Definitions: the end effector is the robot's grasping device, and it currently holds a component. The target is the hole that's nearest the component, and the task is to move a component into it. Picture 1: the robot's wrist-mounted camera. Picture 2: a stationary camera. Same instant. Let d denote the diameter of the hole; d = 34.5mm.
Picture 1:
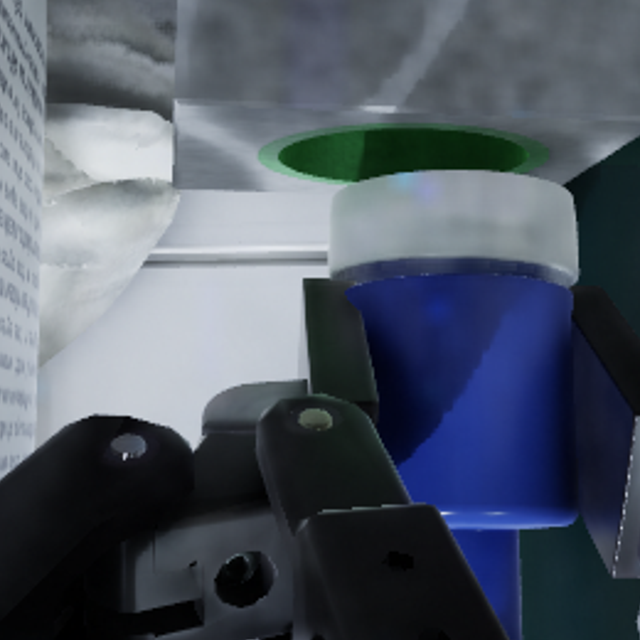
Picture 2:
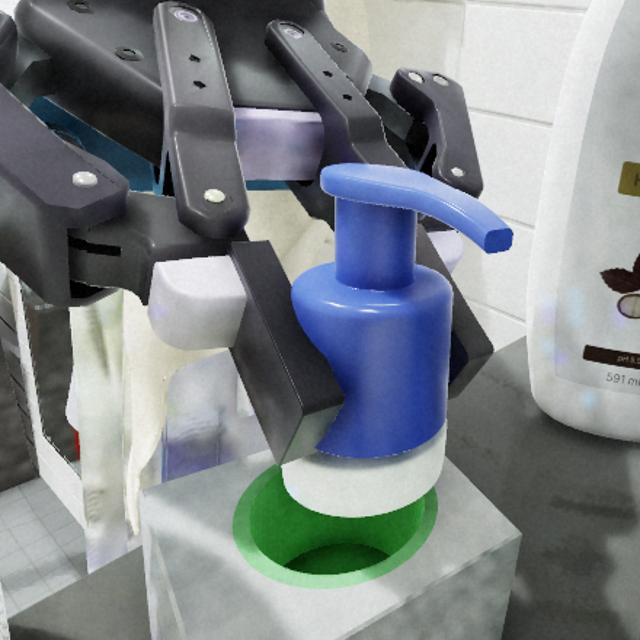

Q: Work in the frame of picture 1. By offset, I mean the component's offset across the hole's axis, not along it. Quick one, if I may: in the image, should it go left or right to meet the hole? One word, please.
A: left

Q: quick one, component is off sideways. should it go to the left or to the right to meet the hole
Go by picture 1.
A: to the left

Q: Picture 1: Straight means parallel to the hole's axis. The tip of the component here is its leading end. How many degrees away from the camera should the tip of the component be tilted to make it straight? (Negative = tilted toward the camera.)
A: -4°

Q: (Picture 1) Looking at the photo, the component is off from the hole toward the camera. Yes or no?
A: Yes

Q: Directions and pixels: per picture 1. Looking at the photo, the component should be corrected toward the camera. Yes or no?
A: No

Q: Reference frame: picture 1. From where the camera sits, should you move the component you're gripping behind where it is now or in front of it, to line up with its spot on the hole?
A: Behind
